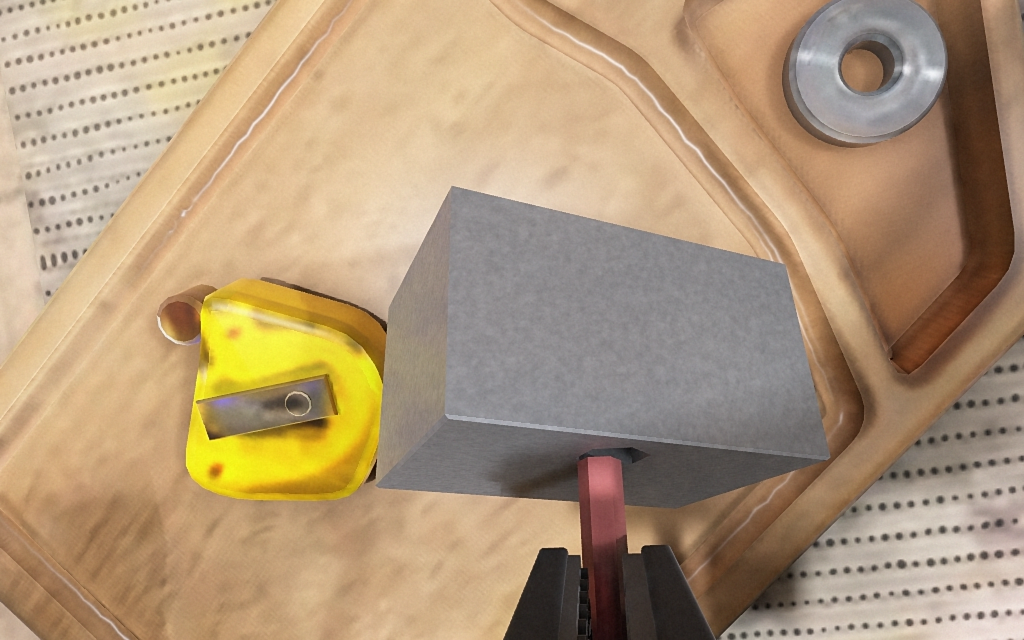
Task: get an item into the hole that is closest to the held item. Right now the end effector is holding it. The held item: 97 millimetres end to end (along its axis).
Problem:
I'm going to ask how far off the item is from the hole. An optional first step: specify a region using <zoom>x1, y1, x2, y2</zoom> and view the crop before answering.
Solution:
<zoom>480, 410, 710, 640</zoom>
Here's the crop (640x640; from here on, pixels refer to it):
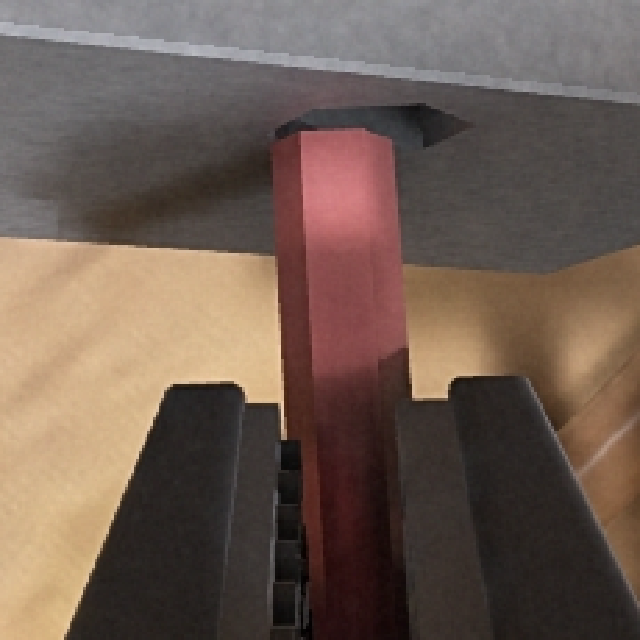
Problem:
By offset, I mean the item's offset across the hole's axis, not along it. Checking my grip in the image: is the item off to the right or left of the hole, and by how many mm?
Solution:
Left, 2.5 mm
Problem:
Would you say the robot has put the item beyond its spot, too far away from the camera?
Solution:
Yes
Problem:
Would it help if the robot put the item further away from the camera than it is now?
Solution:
No
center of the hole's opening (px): [370, 129]
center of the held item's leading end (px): [331, 142]
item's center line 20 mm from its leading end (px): [353, 483]
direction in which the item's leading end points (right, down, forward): [-0.01, -0.90, 0.43]
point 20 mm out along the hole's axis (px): [400, 476]
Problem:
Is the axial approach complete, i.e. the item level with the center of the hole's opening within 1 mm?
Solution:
yes
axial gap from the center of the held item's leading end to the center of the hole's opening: 0.1 mm
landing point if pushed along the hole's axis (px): [331, 141]
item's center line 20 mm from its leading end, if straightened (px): [357, 483]
